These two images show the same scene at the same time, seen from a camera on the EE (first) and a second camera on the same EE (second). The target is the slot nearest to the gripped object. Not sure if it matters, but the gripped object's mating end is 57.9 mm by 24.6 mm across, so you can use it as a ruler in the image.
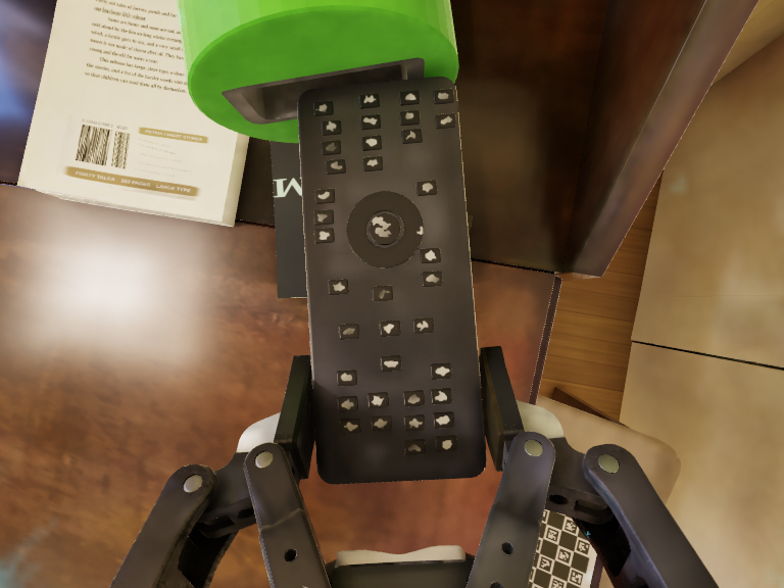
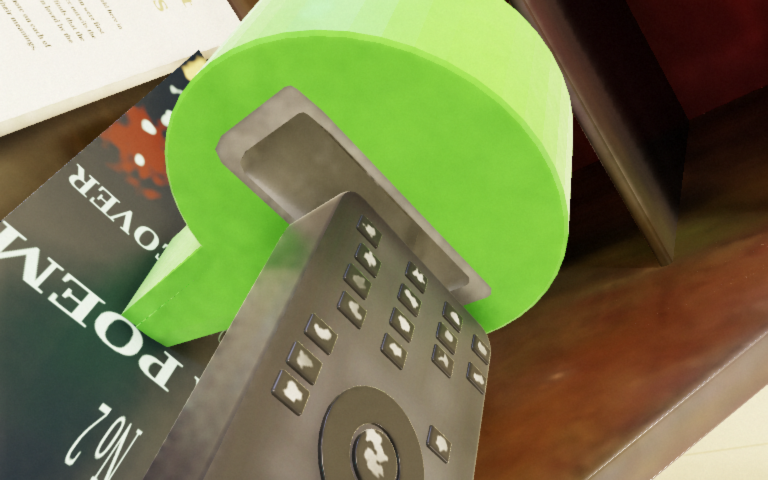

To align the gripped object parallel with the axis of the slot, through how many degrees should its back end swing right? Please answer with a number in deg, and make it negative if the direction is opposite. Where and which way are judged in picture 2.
+1
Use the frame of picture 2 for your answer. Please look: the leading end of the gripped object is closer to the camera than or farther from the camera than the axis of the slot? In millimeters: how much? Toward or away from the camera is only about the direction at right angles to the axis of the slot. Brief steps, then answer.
Picture 2: leading end at (393, 280), slot at (356, 223)
Picture 1: leading end at (377, 97), slot at (329, 94)
Let g be the gap along the axis, d the offset away from picture 2's camera, and s the offset to the right in picture 2
s ≈ 13.1 mm
In picture 2 it looks 9.9 mm out along the axis: 0.72 g + 0.69 d - 0.04 s = 9.9
In picture 1 it looks 18.2 mm across the axis (right is positive): 0.67 d + 0.74 s = 18.2
Solving: g = 2.3 mm, d = 12.7 mm
Final answer: 12.7 mm farther
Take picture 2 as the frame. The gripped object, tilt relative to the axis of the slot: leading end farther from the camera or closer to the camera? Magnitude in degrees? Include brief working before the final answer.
Leading end at (393, 280)
50 mm back along its center line: (336, 453)
If it were straight, that would be at (337, 465)
The difference has a component of 9.4 px closer to the camera
At about 2.16 px/mm, that's 9.4 / 2.16 = 4.4 mm
Its back end leans asin(4.4 / 50) = 5° that way, so its leading end points farther from the camera
Final answer: 5° farther
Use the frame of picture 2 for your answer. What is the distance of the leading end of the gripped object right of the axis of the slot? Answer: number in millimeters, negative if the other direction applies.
+13.1
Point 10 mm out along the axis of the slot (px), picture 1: (332, 120)
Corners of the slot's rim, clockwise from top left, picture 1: (238, 91), (407, 63), (408, 98), (264, 121)
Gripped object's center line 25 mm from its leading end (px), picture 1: (382, 160)
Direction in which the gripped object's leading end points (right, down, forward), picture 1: [-0.07, -0.99, 0.07]
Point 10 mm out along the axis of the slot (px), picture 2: (345, 253)
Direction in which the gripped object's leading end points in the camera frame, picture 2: [0.23, -0.63, 0.74]
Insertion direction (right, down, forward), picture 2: [0.23, -0.69, 0.68]
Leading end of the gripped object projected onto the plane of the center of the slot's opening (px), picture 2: (395, 273)
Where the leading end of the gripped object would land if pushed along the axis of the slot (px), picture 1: (376, 90)
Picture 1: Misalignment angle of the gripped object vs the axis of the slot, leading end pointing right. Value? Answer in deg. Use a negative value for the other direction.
+4
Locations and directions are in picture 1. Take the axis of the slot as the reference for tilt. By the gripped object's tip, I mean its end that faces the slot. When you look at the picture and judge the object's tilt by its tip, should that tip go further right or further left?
The tip should go further left.
